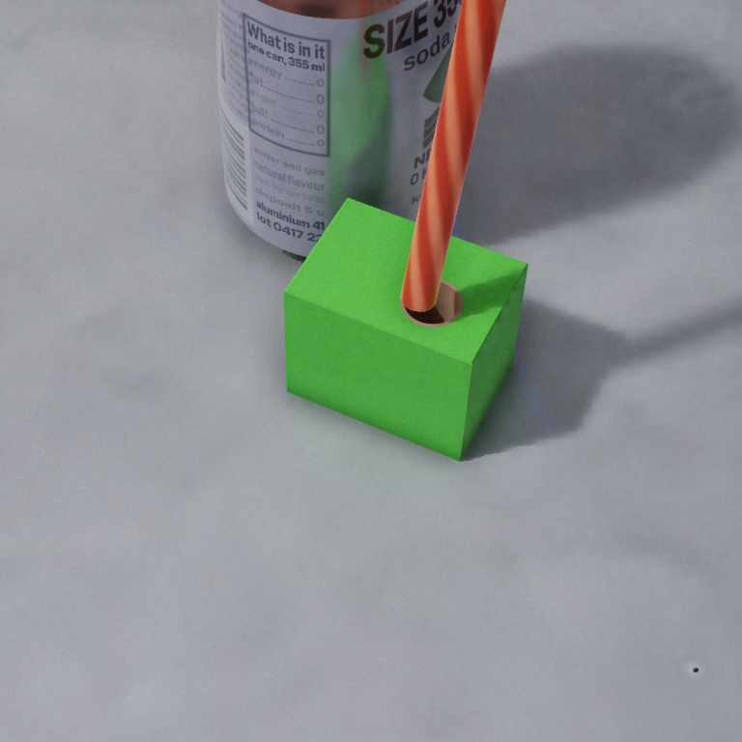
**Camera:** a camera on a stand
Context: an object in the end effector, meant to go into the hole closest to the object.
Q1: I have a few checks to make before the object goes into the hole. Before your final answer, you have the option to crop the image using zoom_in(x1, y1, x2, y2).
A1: zoom_in(340, 180, 520, 360)
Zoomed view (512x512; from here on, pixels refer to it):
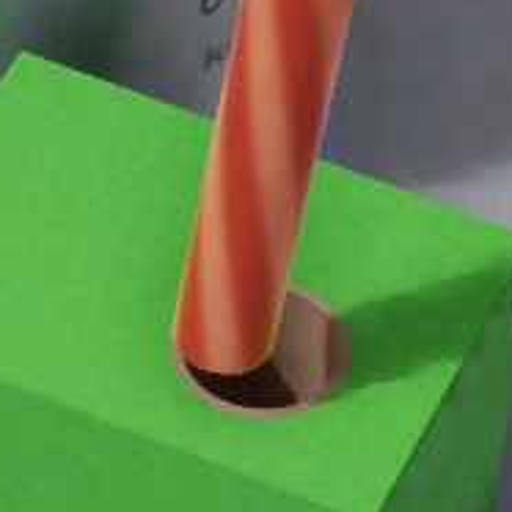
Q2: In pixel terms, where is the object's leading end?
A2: [221, 341]
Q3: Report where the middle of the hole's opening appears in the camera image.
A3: [260, 347]
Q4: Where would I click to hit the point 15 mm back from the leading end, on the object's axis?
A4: [251, 208]
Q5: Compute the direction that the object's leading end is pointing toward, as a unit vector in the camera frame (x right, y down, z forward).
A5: [-0.14, 0.69, 0.71]
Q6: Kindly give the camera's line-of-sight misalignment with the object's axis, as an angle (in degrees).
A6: 48
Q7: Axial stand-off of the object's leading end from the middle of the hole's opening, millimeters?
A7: 6 mm
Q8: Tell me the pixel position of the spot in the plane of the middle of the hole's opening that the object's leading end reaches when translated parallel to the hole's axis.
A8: [218, 387]
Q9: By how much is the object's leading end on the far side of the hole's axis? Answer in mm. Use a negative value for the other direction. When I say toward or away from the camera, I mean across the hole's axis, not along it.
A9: -5
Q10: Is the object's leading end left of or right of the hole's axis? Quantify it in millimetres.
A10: 3 mm left
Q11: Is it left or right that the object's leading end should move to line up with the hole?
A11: Right
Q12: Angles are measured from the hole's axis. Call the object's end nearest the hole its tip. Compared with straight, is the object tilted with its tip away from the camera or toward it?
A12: It's tilted with its tip toward the camera.
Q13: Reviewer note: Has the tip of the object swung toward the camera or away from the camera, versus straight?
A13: The tip has swung 8° toward the camera.
